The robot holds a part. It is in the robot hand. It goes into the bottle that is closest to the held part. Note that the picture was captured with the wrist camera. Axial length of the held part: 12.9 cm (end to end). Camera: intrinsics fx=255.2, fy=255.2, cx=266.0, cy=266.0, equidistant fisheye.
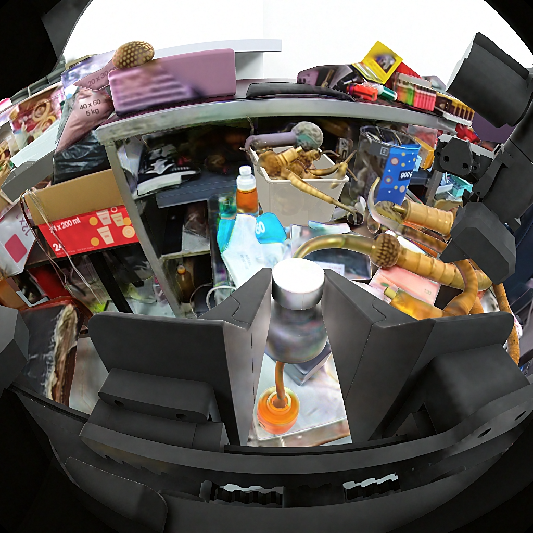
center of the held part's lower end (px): (281, 396)
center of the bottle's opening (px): (279, 400)
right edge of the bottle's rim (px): (288, 400)
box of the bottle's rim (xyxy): [271, 393, 287, 408]
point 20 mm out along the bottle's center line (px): (280, 395)
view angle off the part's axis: 23 degrees
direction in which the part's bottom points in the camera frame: [0.00, 0.78, 0.62]
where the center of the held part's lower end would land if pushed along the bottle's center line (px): (279, 403)
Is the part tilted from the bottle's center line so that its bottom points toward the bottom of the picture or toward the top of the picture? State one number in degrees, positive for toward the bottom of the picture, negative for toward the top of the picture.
9
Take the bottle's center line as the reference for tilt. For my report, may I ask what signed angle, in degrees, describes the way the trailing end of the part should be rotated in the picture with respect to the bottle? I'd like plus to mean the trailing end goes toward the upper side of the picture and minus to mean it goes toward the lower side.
-9°
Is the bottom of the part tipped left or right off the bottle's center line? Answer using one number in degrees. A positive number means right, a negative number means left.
0
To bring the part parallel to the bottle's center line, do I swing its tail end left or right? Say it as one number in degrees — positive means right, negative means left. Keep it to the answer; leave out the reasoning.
0
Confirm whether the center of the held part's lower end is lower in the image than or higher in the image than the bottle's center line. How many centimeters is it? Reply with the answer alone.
lower, 0.26 cm
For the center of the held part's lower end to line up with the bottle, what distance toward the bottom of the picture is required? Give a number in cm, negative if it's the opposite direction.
-0.26
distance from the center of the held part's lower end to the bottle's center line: 0.26 cm
